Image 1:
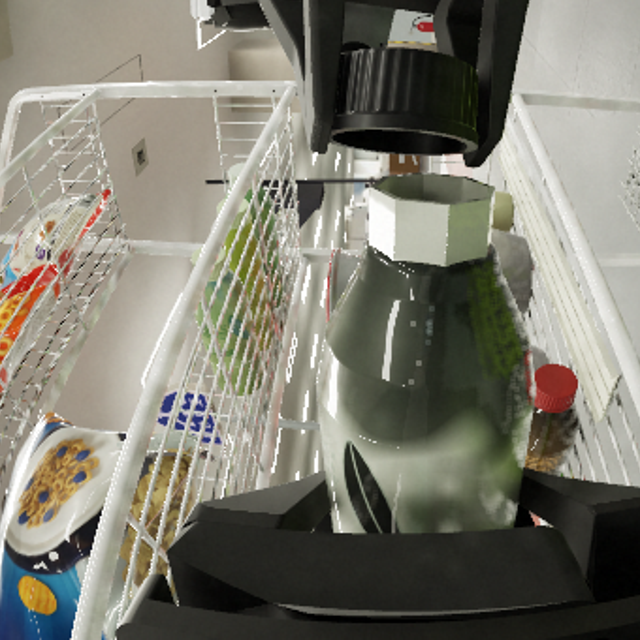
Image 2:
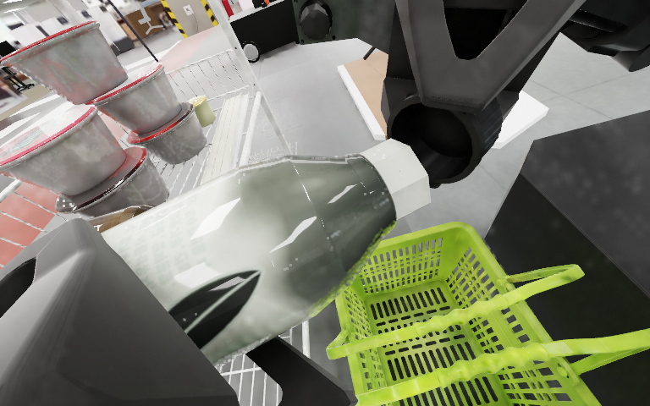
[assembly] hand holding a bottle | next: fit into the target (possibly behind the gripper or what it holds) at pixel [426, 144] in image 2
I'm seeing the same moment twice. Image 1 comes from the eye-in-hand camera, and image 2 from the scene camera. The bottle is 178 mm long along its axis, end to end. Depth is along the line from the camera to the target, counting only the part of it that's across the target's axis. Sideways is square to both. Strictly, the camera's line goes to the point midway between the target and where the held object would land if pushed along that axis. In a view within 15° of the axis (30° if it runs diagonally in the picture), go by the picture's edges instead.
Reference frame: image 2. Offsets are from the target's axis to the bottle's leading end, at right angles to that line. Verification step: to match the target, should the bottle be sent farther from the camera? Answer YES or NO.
NO

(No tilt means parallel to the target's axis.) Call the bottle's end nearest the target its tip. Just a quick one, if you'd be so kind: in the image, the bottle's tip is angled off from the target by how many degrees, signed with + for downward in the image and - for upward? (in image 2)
+16.3°

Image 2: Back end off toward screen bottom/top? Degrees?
Toward screen top, 16.3°

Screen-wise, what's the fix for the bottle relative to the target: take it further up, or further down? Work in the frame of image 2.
Take it further up on the screen.

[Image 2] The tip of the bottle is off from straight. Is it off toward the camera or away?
toward
